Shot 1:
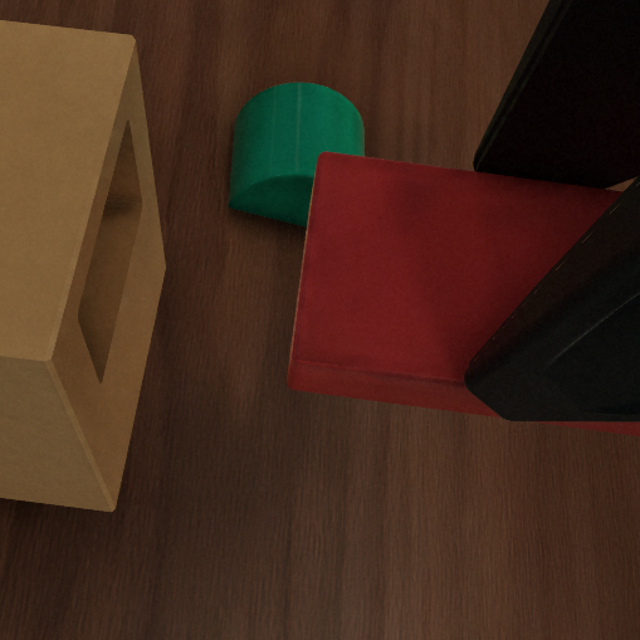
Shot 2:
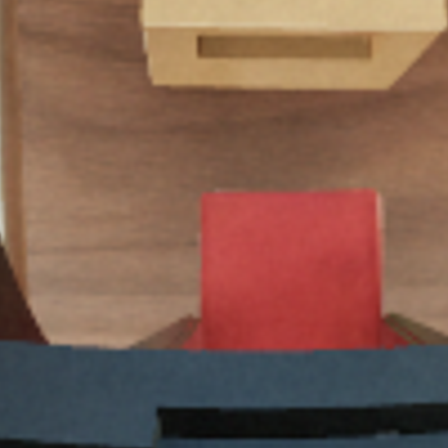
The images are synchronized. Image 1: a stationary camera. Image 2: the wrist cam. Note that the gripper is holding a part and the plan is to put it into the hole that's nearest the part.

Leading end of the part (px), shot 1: (300, 274)
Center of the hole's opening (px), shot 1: (114, 253)
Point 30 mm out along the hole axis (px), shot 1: (336, 280)
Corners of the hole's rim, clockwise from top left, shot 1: (128, 113), (143, 205), (100, 387), (76, 315)
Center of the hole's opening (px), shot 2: (289, 48)
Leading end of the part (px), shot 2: (293, 193)
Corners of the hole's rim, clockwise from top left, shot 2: (197, 33), (389, 36), (371, 60), (196, 58)
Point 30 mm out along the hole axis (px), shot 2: (290, 222)
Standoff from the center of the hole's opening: 25 mm
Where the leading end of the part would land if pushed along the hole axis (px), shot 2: (292, 48)
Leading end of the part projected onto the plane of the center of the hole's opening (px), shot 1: (115, 251)

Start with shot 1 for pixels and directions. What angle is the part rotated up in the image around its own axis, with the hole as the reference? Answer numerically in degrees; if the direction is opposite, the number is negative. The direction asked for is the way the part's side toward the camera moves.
-13

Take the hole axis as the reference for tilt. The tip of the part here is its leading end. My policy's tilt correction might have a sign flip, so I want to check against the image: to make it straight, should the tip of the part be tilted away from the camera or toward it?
The tip should be tilted away from the camera.

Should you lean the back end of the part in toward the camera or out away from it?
toward

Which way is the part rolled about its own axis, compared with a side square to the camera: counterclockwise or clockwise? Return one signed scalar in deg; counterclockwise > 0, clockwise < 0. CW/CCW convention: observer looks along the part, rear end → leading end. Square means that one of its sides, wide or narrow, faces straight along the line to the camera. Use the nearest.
-24

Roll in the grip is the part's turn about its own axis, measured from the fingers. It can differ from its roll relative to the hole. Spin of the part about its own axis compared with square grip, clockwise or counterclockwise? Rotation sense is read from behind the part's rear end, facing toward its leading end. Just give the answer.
Counterclockwise

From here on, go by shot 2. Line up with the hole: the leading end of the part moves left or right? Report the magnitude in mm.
0 mm

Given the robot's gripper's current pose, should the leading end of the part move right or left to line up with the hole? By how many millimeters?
0 mm
